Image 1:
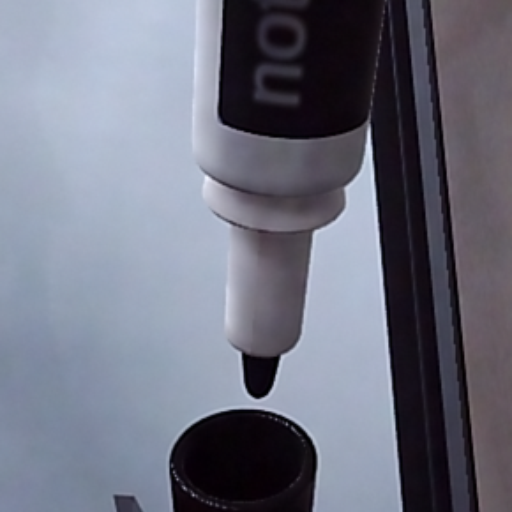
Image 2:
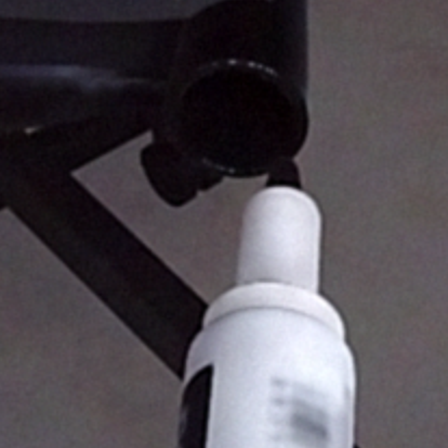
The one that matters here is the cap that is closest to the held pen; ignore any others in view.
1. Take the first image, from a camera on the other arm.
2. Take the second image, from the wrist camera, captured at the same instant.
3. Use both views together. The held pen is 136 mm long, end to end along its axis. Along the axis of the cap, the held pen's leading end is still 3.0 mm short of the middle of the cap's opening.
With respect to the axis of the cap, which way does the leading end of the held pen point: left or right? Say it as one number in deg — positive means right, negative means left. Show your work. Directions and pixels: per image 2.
Leading end at (285, 160)
30 mm back along its center line: (269, 392)
If it were straight, that would be at (272, 380)
The difference has a component of 1.8 px left
At about 11.45 px/mm, that's 1.8 / 11.45 = 0.2 mm
Its back end leans asin(0.2 / 30) = 0° that way
Final answer: 0

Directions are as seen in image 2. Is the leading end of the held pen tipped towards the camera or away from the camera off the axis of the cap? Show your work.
If it were straight, the held pen would be seen about 39° from end-on
It's seen about 42° from end-on
Its back end leans 42 - 39 = 3° away from the camera, so its leading end points towards the camera
Final answer: towards

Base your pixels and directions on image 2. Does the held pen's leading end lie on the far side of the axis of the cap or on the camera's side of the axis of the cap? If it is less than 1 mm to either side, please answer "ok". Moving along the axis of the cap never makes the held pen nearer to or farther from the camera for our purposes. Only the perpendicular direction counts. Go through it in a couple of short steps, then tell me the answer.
Image 2: leading end at (285, 160), cap at (236, 122)
Image 1: leading end at (257, 396), cap at (243, 455)
Let g be the gap along the axis, d the offset away from image 2's camera, and s the offset to the right in image 2
s ≈ 5.1 mm
In image 2 it looks 3.1 mm out along the axis: 0.61 g + 0.79 d - 0.02 s = 3.1
In image 1 it looks 1.3 mm across the axis (right is positive): 1.0 d - 0.07 s = 1.3
Solving: g = 3.1 mm, d = 1.7 mm
Final answer: far side

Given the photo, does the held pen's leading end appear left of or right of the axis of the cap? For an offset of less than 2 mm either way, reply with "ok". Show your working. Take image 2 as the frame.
Leading end at (285, 160), cap at (236, 122)
Gap along the axis ≈ 3.0 mm
Pushed straight in, it lands at (286, 141)
Its miss has a component of 51.6 px right
Scale that way ≈ 10.09 px/mm
Offset = 51.6 / 10.09 = 5.1 mm
Final answer: right

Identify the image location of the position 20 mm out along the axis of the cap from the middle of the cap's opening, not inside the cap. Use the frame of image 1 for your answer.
(245, 282)

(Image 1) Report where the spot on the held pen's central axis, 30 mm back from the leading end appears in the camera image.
(281, 122)

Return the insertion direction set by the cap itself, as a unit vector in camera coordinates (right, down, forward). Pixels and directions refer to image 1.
[-0.06, 0.86, 0.50]

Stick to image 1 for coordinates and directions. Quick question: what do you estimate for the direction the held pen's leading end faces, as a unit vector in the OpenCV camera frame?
[-0.11, 0.86, 0.50]

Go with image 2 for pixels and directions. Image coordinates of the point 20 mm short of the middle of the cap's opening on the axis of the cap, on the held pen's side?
(223, 258)

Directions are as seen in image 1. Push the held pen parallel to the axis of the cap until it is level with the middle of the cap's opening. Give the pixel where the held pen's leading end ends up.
(257, 419)
